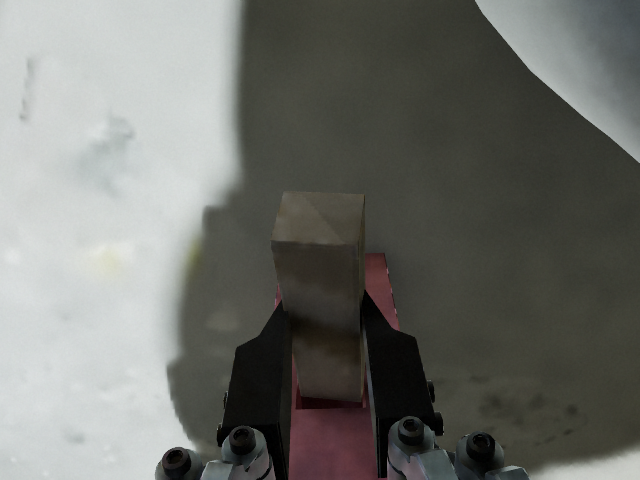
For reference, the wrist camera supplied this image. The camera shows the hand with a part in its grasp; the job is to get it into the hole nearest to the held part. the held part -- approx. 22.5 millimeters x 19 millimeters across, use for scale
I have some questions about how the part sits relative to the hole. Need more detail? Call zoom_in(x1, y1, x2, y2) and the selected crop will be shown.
zoom_in(190, 100, 530, 440)
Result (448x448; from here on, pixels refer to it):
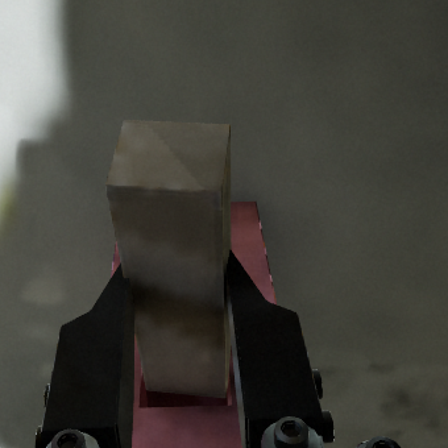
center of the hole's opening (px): (185, 377)
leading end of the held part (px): (189, 364)
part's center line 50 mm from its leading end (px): (179, 257)
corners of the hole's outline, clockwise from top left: (142, 352), (226, 349), (232, 405), (138, 408)
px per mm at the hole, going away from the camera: 2.5
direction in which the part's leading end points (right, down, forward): [0.07, 0.69, 0.72]
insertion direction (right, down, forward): [0.05, 0.88, 0.48]
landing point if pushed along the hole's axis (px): (190, 375)
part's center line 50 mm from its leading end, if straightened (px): (182, 214)
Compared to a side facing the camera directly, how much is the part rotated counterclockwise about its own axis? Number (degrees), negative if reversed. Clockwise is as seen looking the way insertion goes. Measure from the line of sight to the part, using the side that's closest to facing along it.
-12
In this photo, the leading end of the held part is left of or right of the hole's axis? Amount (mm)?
right, 1.6 mm
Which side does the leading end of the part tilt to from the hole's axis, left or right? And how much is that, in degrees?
right, 1°
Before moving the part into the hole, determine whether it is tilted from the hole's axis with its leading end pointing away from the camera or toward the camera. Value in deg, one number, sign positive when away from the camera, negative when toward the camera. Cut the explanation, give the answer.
18
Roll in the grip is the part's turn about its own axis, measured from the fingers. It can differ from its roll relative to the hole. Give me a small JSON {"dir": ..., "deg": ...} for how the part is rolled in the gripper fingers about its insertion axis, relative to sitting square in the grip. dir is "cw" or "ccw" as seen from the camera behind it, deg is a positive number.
{"dir": "cw", "deg": 10}
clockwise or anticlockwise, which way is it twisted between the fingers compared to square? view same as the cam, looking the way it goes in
clockwise
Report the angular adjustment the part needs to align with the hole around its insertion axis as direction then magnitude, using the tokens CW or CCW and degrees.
CCW 9
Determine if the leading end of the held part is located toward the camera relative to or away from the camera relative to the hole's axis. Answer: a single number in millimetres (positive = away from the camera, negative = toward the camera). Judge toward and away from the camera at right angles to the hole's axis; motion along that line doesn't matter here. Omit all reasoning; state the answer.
0.7
